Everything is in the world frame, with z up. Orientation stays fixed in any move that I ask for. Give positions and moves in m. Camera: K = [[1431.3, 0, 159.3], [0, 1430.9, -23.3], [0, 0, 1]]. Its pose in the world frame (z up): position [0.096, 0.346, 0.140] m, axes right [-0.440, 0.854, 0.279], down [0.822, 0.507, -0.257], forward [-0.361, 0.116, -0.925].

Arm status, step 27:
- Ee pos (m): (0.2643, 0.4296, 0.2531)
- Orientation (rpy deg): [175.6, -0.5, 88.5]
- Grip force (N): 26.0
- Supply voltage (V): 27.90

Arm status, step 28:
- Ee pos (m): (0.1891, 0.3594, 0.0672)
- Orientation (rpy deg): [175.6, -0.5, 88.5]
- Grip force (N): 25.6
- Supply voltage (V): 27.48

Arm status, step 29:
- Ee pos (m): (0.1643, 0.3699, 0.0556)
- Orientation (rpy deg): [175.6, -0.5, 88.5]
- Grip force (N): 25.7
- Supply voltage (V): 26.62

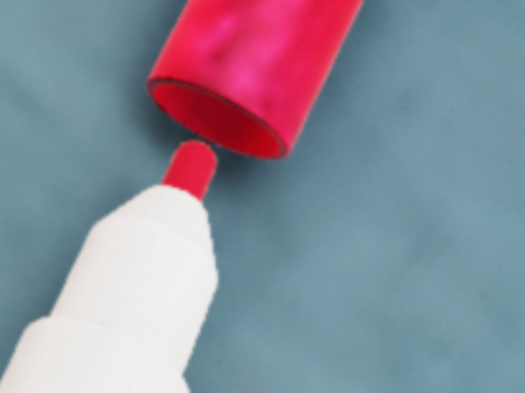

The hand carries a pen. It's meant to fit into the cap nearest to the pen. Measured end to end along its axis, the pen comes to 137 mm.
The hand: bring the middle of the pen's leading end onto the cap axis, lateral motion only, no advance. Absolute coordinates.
(0.1643, 0.3714, 0.0494)
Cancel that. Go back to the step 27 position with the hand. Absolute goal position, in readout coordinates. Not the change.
(0.2643, 0.4296, 0.2531)
